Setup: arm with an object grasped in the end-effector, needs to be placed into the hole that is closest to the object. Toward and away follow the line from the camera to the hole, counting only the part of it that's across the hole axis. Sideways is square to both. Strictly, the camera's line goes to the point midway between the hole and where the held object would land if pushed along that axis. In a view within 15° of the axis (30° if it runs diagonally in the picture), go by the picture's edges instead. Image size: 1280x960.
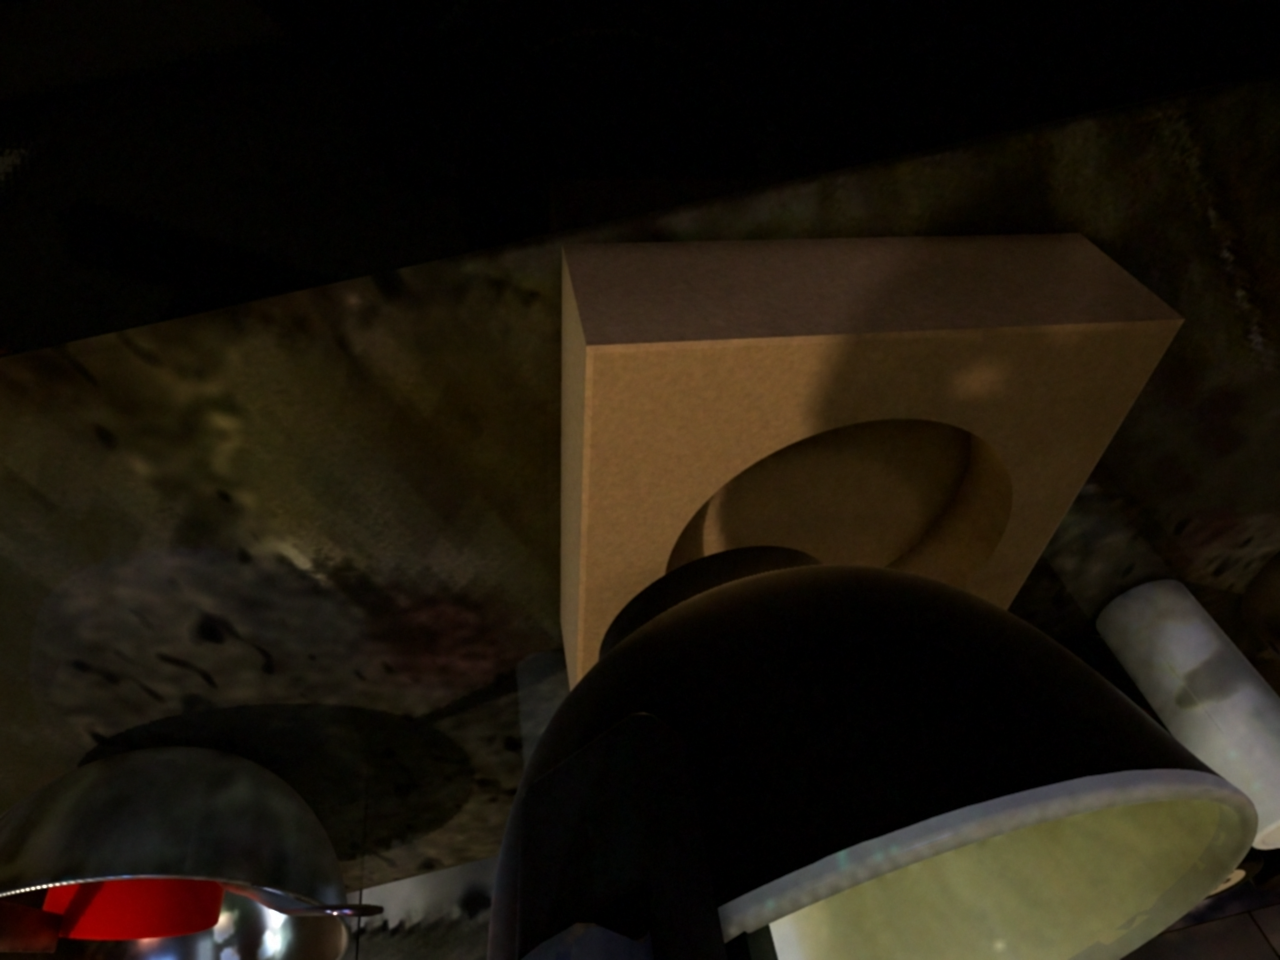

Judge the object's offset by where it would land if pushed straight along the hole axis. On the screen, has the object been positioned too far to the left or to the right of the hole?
It has been positioned too far to the left.
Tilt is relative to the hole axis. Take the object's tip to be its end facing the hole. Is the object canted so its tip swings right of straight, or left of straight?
Left
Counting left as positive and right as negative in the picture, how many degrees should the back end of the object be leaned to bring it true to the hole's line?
5°
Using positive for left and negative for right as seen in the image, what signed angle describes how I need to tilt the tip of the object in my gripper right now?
-5°
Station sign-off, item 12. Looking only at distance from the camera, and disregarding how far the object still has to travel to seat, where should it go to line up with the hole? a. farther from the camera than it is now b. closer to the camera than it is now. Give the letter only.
a
